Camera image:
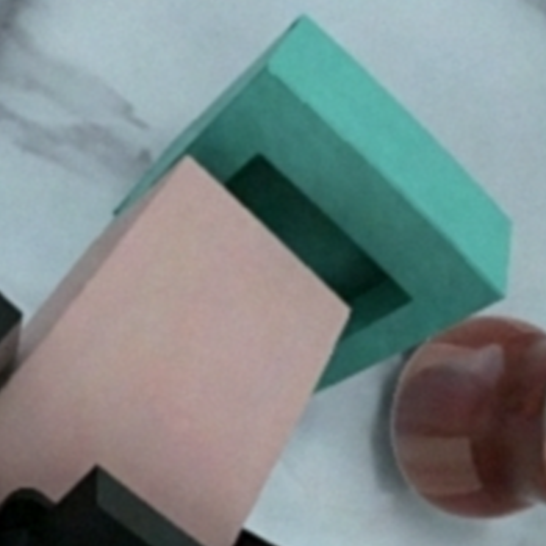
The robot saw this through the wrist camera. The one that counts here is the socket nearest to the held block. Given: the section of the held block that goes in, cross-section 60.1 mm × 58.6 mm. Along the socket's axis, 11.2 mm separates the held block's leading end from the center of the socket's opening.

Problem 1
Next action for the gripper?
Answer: Swing the held block's rear end 2° right and 7° closer to the camera, pivoting on its leading end. Shift the held block 16 mm right and 2 mm farther from the camera. Then guide it straight in.

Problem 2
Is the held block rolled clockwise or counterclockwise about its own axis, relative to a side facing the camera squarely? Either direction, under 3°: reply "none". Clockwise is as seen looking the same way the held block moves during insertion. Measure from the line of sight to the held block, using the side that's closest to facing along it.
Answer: clockwise
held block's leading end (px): [213, 272]
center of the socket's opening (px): [273, 276]
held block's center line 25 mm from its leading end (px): [171, 336]
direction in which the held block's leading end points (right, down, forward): [0.52, -0.64, 0.57]
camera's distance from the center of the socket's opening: 20.6 cm
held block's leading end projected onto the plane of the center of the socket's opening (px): [227, 247]
